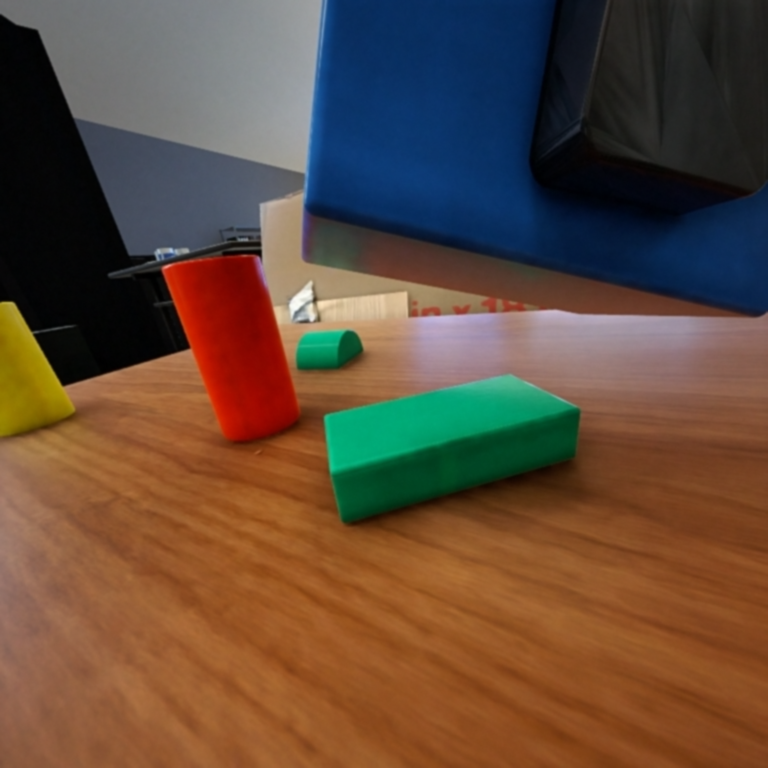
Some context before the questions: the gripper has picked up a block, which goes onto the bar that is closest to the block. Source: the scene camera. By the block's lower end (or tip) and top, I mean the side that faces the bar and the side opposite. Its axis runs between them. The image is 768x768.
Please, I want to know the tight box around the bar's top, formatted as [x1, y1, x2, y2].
[322, 372, 584, 473]

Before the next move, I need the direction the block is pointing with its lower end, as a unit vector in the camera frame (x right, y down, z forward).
[-0.14, 0.97, 0.20]

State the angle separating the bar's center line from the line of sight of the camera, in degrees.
63

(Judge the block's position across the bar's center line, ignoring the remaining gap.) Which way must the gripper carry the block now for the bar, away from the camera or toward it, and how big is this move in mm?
Away from the camera, 22 mm.

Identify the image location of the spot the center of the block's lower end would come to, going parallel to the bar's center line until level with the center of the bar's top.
(505, 464)

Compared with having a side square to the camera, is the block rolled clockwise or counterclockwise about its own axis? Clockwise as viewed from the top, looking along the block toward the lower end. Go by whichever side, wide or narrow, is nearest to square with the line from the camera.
counterclockwise

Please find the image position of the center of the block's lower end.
(506, 287)

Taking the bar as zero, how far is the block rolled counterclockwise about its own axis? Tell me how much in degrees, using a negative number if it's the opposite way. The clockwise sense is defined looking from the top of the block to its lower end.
1

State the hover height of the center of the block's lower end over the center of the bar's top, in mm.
32

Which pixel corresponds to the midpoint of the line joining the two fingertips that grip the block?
(518, 237)

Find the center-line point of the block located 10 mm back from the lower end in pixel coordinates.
(522, 215)

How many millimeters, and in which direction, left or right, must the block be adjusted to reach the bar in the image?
13 mm, left

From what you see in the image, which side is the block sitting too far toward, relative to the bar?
The right

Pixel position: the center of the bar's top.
(440, 411)

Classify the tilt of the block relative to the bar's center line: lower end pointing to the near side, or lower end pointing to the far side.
near side

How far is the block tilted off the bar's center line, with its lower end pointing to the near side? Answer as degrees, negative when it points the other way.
13
